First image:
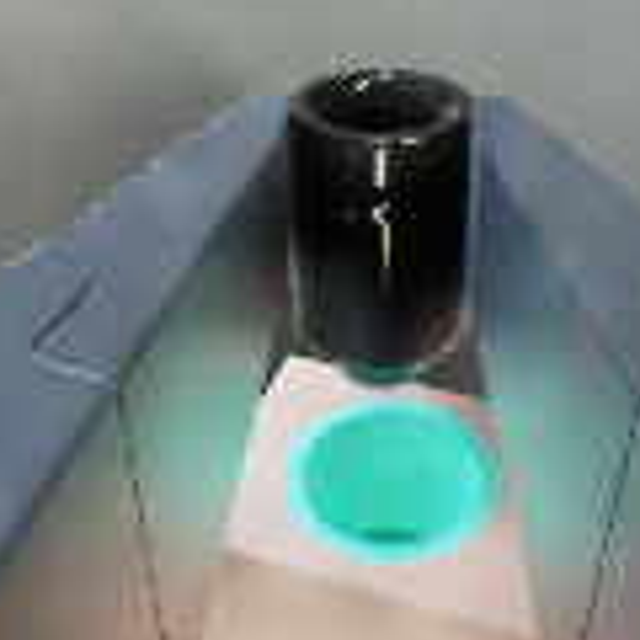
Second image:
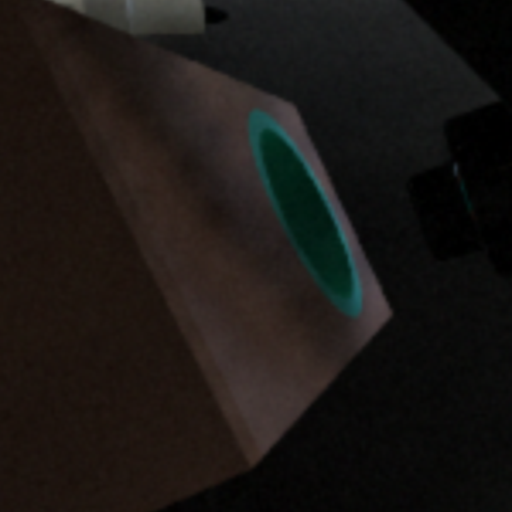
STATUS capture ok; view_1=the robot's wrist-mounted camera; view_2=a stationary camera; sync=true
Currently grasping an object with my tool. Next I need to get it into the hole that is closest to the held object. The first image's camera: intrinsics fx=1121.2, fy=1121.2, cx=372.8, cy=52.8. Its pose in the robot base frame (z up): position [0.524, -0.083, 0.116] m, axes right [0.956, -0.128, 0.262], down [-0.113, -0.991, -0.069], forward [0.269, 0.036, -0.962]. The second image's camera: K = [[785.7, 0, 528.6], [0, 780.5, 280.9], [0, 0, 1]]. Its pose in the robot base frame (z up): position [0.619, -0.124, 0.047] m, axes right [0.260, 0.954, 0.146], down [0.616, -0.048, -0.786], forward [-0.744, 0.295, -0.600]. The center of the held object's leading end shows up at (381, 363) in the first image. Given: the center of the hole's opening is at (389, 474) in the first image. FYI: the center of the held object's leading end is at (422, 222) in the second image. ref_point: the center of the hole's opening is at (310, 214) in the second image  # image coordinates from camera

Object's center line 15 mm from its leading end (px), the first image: (381, 235)
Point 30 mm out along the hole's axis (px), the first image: (394, 225)
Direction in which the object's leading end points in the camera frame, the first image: [0.00, 0.94, 0.34]
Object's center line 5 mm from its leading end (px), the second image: (467, 205)
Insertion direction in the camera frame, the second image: [-0.91, 0.40, 0.01]
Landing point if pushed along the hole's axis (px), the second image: (338, 259)
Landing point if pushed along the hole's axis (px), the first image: (380, 433)
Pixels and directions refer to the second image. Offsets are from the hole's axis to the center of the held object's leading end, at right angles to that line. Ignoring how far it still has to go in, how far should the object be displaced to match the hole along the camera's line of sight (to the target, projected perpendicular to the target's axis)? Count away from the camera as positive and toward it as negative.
-2.5 mm
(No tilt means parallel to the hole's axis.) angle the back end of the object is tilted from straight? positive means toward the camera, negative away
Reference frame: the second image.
-2°
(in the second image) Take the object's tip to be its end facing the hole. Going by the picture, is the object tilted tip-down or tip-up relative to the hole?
tip-up
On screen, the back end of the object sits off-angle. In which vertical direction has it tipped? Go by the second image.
Down
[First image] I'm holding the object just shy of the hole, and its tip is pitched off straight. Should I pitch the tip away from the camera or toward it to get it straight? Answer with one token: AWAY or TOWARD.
AWAY
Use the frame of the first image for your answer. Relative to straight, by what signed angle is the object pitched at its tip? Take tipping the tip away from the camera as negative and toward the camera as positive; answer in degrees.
+4°
